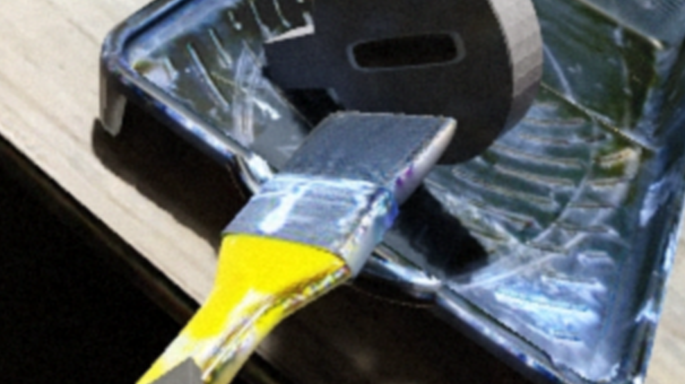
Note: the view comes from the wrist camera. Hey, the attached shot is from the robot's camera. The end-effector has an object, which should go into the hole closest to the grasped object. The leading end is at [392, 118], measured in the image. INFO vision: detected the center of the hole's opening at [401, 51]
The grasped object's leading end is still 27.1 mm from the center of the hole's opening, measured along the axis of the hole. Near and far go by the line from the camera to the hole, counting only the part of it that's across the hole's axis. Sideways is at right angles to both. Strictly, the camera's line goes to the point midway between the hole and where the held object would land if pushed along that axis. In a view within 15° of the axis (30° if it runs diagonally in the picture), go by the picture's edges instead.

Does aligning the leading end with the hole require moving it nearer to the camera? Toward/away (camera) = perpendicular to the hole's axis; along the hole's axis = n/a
no

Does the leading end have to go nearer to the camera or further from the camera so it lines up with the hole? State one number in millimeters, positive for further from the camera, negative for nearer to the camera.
7.0

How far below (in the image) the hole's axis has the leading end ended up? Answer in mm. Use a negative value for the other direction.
18.7

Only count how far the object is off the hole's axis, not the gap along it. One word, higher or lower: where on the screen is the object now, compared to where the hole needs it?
lower

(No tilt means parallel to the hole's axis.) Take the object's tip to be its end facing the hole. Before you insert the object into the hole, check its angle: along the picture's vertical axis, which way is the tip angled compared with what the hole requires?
Up

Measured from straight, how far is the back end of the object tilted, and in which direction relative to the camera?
4°, toward the camera

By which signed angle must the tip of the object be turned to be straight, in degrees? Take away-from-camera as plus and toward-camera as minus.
-4°

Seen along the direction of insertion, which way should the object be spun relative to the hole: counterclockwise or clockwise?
It should be spun counterclockwise.

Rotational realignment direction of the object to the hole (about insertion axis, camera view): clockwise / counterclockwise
counterclockwise
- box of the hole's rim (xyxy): [353, 33, 455, 68]
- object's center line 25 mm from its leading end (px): [357, 163]
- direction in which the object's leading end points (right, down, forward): [0.49, -0.50, 0.72]
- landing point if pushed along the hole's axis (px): [439, 88]
